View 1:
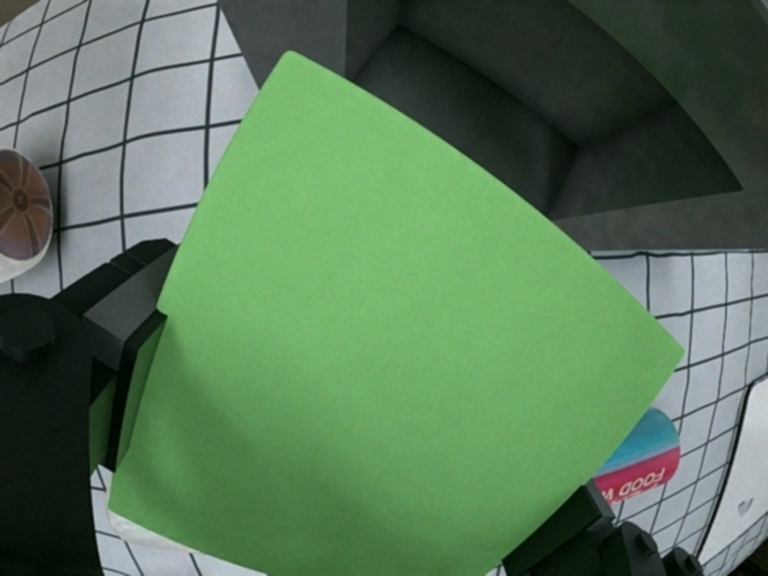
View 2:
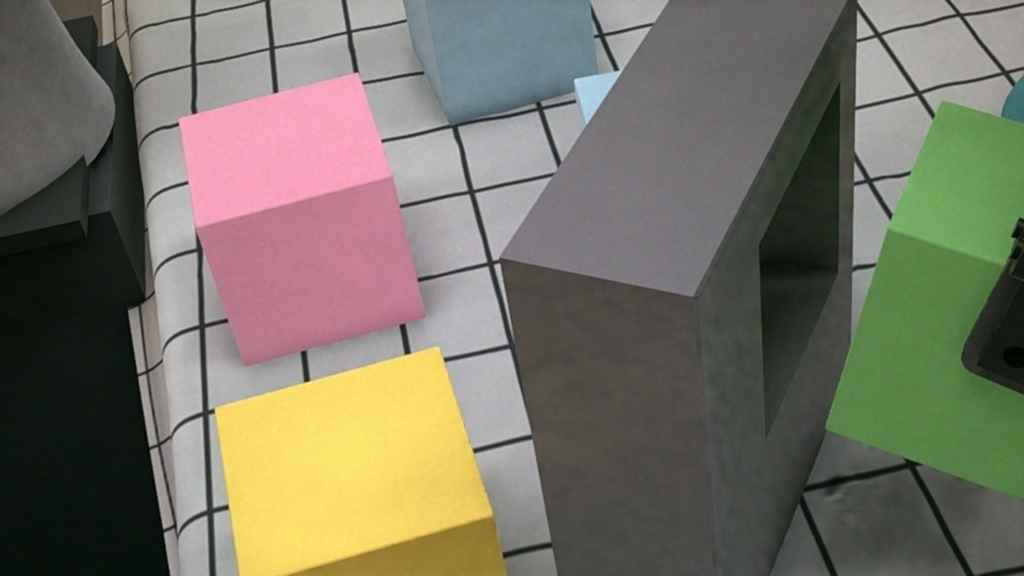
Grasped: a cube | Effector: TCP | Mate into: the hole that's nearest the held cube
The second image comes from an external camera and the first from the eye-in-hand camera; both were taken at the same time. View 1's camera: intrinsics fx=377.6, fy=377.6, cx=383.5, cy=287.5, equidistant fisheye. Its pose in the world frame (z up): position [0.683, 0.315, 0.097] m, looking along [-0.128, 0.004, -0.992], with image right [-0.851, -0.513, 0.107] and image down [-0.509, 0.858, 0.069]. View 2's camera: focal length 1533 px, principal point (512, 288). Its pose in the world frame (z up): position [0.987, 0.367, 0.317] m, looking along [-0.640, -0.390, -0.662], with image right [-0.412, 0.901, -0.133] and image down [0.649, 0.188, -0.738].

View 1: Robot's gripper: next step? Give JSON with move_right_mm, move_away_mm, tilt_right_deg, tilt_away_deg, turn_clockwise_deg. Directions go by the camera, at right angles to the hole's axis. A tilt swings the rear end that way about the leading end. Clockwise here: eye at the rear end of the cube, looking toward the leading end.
{"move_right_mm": -4.6, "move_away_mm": -0.1, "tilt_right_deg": 1, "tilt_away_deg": -11, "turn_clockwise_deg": -8}
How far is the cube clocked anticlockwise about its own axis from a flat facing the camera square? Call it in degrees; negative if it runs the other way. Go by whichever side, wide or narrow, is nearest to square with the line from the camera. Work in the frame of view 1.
-20
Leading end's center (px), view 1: (466, 204)
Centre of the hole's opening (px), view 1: (494, 111)
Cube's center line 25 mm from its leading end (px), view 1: (399, 310)
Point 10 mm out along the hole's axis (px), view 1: (473, 146)
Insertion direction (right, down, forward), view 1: [0.52, -0.86, 0.00]
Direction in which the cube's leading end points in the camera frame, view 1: [0.52, -0.83, -0.19]
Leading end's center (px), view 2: (883, 262)
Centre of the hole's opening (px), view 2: (802, 260)
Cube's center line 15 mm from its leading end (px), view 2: (936, 280)
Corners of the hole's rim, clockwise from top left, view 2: (840, 80), (838, 273), (765, 440), (758, 245)
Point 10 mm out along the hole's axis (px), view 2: (837, 267)
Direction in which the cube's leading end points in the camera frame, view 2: [-0.91, -0.32, 0.26]
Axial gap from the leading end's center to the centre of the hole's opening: 21.5 mm
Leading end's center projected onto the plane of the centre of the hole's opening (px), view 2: (807, 248)
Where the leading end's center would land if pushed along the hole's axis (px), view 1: (513, 122)
